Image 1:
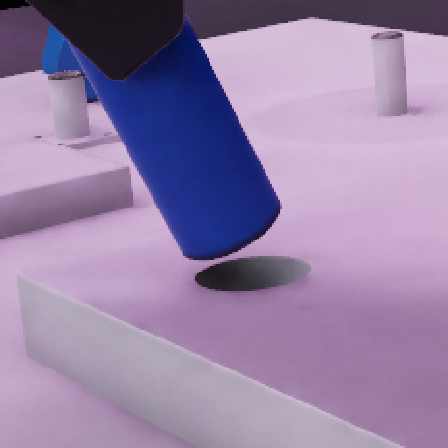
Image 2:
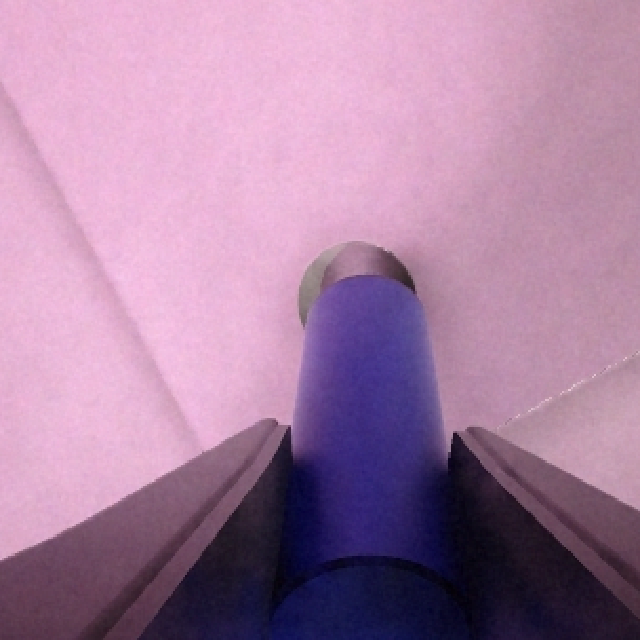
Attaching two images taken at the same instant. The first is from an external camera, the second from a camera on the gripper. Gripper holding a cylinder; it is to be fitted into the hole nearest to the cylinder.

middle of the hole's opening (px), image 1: (253, 271)
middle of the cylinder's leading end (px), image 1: (232, 229)
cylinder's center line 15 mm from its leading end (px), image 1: (186, 142)
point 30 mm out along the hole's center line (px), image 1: (234, 69)
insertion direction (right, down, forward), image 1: [0.09, 0.97, 0.24]
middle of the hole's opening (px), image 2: (356, 302)
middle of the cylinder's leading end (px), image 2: (367, 327)
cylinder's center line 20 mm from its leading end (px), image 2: (368, 416)
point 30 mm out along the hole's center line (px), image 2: (302, 332)
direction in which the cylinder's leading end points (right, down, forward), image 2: [-0.01, -0.36, 0.93]
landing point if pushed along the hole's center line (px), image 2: (376, 320)
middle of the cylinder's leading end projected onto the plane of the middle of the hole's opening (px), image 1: (237, 279)
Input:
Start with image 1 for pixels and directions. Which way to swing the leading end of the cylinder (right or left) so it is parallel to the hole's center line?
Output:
left
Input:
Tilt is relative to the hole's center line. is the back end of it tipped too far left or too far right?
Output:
left
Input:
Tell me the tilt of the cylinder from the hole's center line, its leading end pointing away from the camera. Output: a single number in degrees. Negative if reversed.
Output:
10.4
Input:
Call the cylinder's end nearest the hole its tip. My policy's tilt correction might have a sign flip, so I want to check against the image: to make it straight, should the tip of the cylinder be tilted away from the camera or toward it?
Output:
The tip should be tilted toward the camera.
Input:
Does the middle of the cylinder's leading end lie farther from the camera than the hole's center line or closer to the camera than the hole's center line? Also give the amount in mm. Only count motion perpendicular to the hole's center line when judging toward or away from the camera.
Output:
2.9 mm closer
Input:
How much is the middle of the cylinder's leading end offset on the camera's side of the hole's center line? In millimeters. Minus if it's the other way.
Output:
2.9
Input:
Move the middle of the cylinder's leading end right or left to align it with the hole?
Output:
right
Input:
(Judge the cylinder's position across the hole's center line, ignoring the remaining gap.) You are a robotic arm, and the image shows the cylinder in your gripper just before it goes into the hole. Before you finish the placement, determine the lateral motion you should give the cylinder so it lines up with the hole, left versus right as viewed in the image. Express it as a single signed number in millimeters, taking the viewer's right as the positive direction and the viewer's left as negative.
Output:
+2.5 mm
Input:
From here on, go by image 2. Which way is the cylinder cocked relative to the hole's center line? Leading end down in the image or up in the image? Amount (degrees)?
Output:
20.2 deg up
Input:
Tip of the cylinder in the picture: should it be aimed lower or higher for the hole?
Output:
lower
